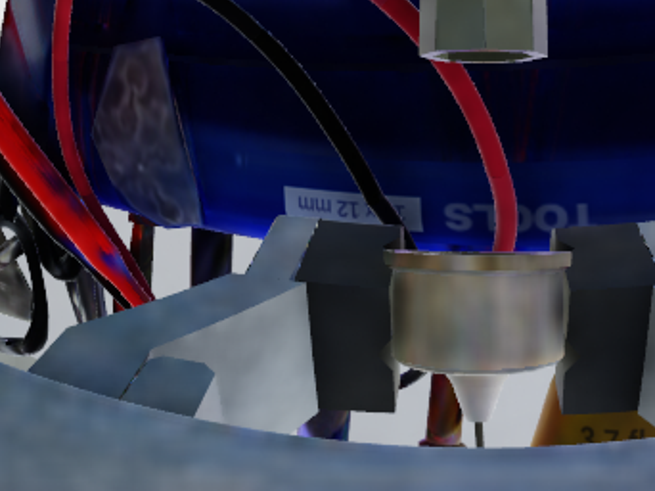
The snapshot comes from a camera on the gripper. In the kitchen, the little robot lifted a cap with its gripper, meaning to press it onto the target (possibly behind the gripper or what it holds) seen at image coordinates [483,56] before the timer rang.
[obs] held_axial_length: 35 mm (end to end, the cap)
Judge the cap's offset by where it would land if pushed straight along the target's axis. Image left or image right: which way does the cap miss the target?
Image left
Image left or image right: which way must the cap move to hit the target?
Image right
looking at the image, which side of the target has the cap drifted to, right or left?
left
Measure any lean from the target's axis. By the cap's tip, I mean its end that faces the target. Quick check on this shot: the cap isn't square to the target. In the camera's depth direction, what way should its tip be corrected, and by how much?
Toward the camera, 7°
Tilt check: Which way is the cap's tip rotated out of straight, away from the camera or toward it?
The tip is rotated 7° away from the camera.
